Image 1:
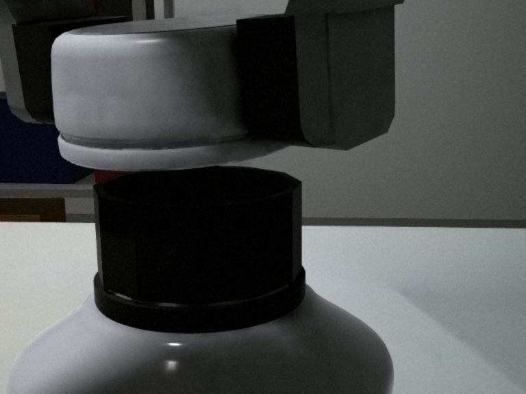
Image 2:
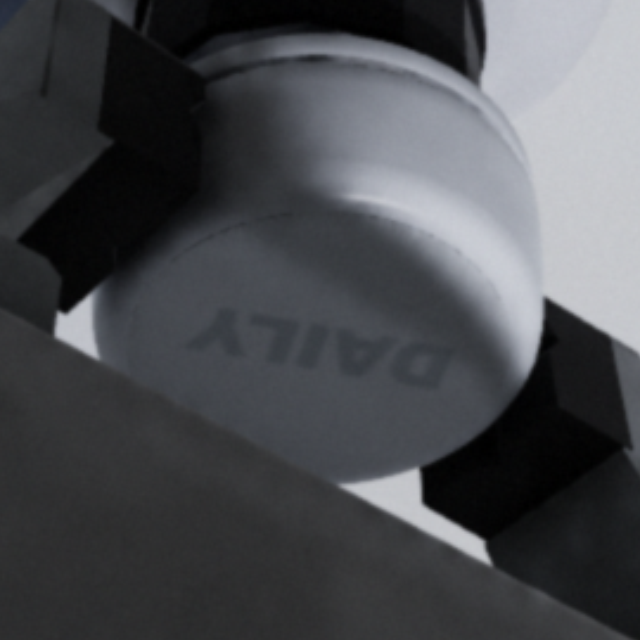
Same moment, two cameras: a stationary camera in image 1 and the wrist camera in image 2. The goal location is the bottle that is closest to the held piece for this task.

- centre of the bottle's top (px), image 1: (197, 183)
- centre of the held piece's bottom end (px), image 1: (185, 140)
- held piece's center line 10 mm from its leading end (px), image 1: (179, 79)
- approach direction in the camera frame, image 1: [0.01, 0.98, 0.21]
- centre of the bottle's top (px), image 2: (302, 152)
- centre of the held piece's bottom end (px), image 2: (317, 207)
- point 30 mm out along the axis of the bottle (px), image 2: (281, 400)
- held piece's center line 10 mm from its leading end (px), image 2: (318, 282)
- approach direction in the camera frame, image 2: [0.01, -0.72, 0.70]
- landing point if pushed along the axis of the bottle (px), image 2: (321, 154)
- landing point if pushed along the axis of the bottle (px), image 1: (186, 183)

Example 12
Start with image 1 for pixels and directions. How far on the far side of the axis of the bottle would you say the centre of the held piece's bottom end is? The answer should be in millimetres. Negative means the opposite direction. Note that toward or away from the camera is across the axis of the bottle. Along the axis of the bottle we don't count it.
0.3

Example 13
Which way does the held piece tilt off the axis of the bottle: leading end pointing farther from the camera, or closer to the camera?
farther

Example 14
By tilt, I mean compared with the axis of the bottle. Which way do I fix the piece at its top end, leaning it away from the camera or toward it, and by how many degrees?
Away from the camera, 4°

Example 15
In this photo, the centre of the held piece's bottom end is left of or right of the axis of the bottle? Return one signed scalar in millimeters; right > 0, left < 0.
-1.8

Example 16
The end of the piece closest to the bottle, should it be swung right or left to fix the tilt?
It should be swung left.

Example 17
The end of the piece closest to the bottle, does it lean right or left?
It leans right.
